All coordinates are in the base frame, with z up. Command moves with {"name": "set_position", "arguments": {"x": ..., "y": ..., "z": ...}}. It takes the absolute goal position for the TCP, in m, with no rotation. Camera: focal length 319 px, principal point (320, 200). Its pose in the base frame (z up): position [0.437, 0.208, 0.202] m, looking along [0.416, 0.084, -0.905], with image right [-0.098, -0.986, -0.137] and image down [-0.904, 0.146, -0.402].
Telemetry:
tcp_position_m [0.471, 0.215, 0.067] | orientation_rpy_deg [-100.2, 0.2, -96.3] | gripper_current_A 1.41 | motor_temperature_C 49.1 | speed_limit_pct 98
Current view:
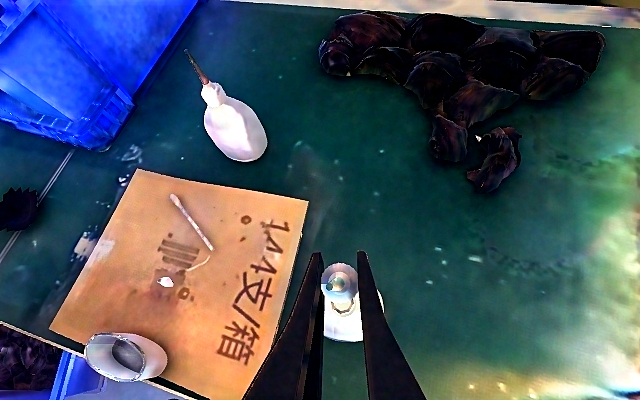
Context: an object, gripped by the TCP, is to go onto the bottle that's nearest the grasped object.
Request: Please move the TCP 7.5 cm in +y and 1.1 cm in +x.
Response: {"name": "set_position", "arguments": {"x": 0.482, "y": 0.290, "z": 0.067}}
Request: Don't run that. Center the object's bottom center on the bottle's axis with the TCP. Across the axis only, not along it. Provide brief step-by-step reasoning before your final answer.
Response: Now at [0.471, 0.215, 0.067]
Move by [-0.004, 0.003, 0.000]
x: 0.471 - 0.004 = 0.467
y: 0.215 + 0.003 = 0.218
z: 0.067 + 0.000 = 0.067
Answer: {"name": "set_position", "arguments": {"x": 0.467, "y": 0.218, "z": 0.067}}
